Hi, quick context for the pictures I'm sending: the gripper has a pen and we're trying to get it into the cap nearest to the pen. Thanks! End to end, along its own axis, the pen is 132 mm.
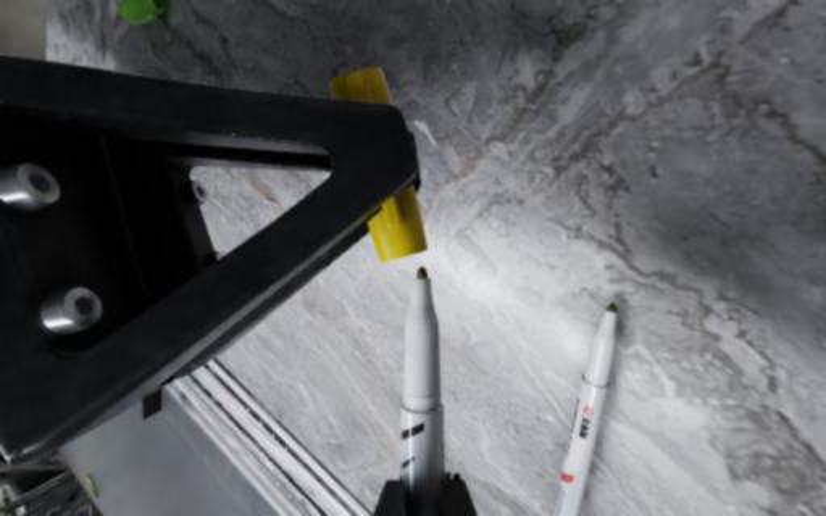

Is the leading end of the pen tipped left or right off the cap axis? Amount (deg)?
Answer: Right, 15°
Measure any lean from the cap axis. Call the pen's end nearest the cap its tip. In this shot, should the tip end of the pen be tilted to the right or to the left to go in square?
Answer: It should be tilted to the left.
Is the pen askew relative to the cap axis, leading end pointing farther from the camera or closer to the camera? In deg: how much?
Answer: Farther, 4°
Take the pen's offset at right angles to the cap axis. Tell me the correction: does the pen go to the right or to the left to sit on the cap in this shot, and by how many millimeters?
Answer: To the left, 3 millimeters
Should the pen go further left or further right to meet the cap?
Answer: left
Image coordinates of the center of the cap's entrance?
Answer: x=404, y=256
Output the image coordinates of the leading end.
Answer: x=421, y=266
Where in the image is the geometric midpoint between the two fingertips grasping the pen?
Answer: x=424, y=501
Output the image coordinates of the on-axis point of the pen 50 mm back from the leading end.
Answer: x=422, y=481
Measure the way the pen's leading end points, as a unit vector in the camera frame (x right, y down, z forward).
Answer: [0.00, -1.00, 0.03]
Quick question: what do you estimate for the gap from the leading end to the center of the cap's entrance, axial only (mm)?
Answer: 4 mm
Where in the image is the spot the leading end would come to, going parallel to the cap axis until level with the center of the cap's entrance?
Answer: x=417, y=251
